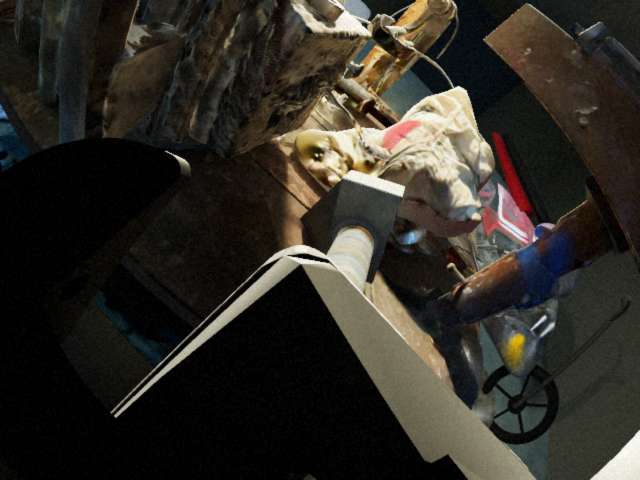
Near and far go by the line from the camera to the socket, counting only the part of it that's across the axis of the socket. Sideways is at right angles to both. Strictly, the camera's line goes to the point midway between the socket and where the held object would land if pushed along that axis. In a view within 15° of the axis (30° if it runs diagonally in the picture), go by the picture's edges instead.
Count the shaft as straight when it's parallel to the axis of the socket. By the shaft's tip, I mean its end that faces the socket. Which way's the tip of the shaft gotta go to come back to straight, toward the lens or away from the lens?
Toward
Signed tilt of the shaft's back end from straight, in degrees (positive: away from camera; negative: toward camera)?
-6.2°
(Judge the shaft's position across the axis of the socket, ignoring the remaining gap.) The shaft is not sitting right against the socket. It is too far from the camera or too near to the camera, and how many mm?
Too near to the camera, by 2 mm.
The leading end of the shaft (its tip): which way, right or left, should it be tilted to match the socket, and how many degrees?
Right, 2.9°
